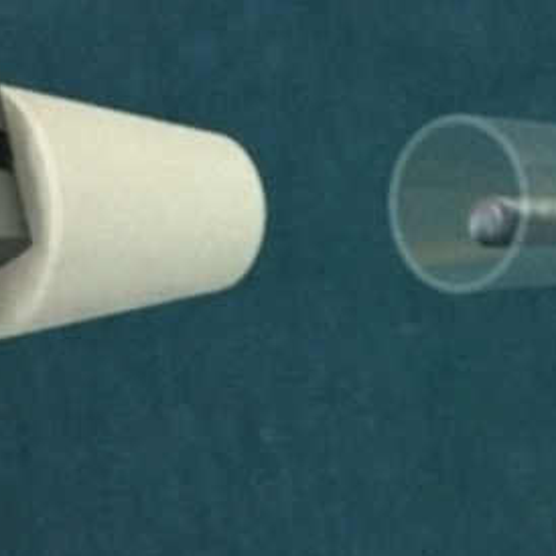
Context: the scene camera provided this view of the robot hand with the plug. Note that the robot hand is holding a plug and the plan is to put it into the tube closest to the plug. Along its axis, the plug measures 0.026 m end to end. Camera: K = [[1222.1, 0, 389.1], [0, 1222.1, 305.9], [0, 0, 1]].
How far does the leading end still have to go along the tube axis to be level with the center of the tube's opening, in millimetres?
35 mm
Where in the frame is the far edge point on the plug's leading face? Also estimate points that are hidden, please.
[163, 212]
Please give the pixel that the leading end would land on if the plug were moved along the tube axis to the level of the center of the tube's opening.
[440, 210]
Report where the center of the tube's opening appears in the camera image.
[453, 204]
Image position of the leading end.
[214, 212]
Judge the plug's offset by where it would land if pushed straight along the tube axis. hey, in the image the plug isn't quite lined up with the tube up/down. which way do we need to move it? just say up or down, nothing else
up
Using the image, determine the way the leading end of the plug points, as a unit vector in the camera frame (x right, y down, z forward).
[0.64, -0.06, 0.77]
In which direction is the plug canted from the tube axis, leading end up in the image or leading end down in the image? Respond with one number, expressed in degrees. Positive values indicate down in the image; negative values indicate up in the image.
0
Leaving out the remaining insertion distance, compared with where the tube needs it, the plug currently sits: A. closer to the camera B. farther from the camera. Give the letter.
B
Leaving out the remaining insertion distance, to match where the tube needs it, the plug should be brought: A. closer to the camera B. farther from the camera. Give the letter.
A
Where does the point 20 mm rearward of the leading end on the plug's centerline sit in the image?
[38, 212]
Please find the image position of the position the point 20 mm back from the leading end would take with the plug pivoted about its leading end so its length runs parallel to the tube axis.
[35, 214]
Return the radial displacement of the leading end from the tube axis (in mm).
2 mm
